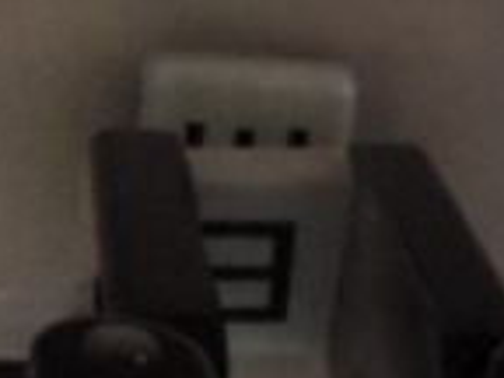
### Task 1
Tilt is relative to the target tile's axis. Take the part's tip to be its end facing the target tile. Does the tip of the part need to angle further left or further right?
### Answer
Further right

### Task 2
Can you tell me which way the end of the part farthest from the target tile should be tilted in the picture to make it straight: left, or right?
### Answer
Left

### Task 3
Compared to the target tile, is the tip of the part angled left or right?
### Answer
Left.

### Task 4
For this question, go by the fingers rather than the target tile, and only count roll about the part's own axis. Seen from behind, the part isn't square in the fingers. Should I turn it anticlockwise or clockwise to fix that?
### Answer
clockwise

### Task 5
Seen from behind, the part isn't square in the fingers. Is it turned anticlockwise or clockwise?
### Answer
anticlockwise

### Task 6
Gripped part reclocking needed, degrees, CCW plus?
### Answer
-2.8°
